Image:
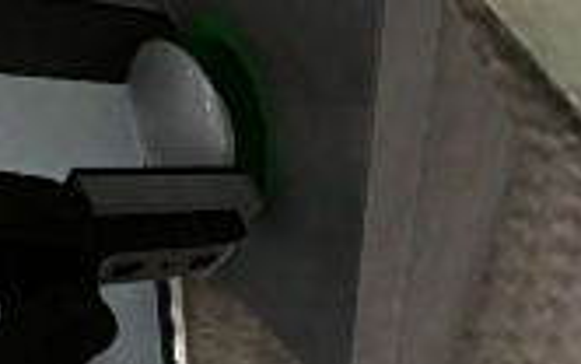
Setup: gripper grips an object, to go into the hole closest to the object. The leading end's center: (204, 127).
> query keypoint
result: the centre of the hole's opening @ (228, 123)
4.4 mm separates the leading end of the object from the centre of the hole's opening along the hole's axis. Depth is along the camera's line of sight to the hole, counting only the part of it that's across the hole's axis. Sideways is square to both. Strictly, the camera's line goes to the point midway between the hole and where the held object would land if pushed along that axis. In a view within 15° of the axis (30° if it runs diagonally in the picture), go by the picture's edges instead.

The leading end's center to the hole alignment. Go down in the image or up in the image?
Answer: up

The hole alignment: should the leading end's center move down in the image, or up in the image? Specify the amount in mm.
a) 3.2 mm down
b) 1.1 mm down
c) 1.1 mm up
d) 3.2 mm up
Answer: c

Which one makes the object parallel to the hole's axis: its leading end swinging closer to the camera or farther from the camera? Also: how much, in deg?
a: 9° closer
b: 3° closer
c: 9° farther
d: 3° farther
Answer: a

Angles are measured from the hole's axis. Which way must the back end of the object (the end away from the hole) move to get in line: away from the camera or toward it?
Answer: Away from the camera

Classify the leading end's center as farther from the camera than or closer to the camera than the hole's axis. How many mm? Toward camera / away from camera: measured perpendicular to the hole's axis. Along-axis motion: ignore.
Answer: farther, 2.3 mm

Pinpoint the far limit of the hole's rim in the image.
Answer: (195, 121)

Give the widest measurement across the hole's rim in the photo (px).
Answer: 172 px

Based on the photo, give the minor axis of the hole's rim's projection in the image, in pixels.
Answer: 67 px

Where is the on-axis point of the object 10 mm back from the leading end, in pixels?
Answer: (160, 125)

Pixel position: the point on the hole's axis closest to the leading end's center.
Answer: (208, 122)

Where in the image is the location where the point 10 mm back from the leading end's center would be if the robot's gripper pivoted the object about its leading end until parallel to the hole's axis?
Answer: (156, 125)

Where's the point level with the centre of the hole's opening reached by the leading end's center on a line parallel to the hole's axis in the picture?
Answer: (224, 128)

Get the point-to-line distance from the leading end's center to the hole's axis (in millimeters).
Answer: 2.5 mm

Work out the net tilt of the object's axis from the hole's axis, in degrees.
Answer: 9°
